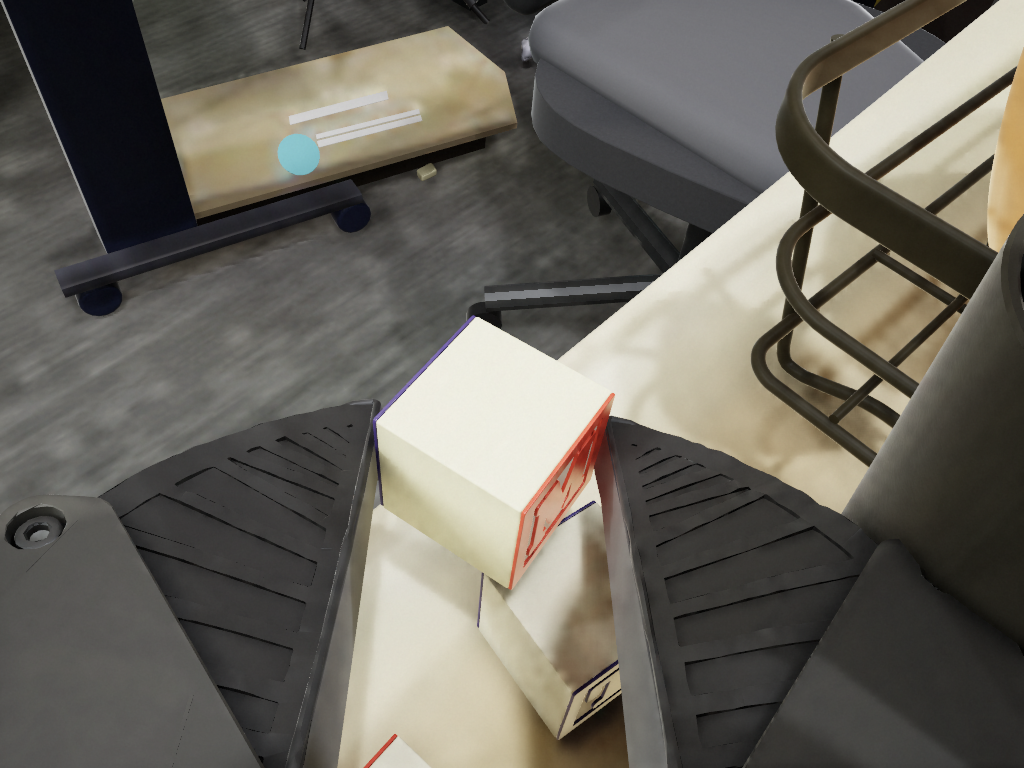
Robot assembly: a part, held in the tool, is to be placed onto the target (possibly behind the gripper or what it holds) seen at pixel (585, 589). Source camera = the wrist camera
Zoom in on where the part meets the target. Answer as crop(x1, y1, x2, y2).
crop(150, 138, 780, 768)
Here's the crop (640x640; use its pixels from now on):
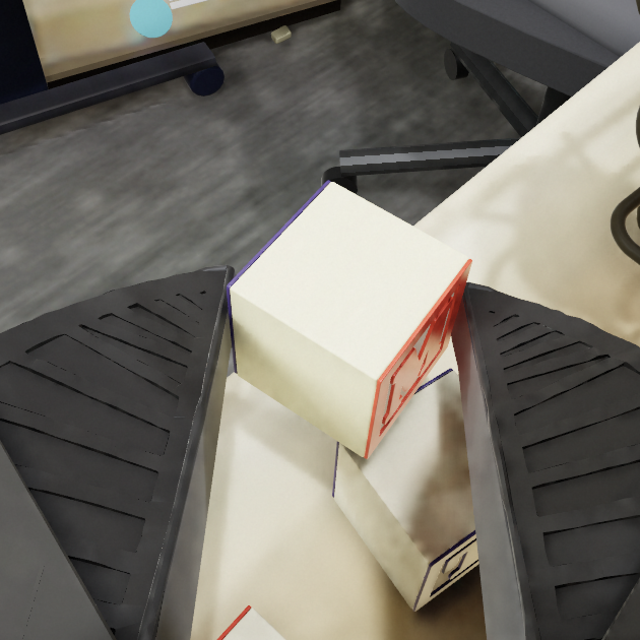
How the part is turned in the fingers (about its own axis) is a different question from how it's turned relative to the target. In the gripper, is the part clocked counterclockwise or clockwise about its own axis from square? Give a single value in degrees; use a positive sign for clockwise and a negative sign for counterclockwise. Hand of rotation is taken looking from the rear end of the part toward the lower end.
+33
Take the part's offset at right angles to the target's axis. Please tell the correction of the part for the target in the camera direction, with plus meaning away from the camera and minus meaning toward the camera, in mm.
-10.4 mm
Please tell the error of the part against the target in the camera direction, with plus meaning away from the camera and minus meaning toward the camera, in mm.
+10.4 mm
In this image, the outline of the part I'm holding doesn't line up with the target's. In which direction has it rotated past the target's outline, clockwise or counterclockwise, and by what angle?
Counterclockwise, 21°.
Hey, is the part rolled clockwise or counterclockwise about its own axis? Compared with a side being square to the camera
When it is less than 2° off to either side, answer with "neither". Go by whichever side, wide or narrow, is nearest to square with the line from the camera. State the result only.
Clockwise
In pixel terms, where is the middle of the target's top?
(442, 458)
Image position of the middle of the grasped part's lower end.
(343, 360)
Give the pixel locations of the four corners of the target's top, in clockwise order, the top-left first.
(335, 437), (452, 365), (550, 480), (430, 567)
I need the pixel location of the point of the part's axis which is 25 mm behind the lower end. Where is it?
(351, 286)
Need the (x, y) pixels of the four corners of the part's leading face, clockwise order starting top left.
(323, 272), (448, 346), (366, 461), (233, 373)
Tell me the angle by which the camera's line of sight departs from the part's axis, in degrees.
30°
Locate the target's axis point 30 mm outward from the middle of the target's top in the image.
(466, 382)
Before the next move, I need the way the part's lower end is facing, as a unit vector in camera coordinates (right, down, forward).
[-0.08, 0.60, 0.80]
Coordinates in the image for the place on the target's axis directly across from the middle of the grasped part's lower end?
(450, 431)
